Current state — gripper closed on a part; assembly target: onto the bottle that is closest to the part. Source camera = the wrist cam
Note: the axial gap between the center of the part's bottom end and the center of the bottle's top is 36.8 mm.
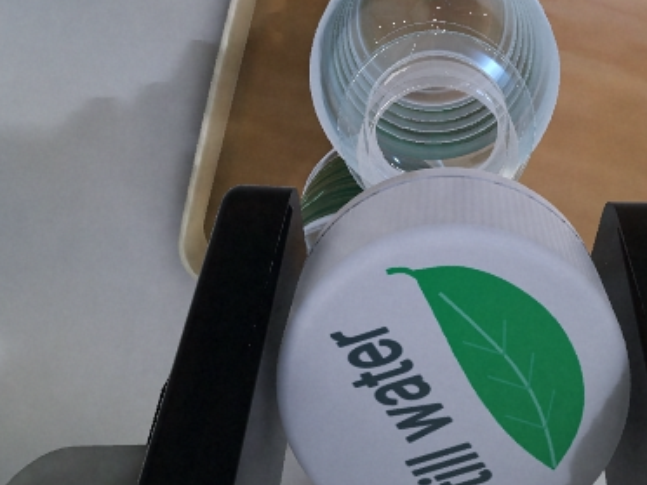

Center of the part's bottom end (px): (448, 311)
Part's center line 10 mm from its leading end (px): (451, 363)
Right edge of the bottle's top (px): (519, 152)
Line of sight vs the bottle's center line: 18°
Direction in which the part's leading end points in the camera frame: [0.02, -0.18, 0.98]
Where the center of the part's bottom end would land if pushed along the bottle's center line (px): (441, 191)
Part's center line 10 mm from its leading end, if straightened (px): (450, 365)
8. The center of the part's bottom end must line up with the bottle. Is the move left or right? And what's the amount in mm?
0.4 mm left
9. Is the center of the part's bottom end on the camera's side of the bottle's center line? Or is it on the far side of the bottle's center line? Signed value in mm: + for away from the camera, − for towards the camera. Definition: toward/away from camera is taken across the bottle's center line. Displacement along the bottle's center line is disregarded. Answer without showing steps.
5.9
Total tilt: 1°
